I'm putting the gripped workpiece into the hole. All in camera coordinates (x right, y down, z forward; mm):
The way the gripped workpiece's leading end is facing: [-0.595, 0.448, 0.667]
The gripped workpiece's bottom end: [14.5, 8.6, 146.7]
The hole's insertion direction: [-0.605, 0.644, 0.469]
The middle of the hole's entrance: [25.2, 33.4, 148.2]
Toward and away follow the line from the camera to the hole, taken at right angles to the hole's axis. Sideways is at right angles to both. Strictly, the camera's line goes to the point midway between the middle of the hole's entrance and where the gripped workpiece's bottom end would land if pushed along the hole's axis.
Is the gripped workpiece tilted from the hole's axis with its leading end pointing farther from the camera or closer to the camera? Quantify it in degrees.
12 deg farther
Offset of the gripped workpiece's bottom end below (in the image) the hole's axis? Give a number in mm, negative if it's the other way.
-25.1
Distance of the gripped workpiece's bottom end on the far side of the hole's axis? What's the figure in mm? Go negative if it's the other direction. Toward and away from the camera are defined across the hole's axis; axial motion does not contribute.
-1.8
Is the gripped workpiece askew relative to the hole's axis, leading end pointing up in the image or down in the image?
Up
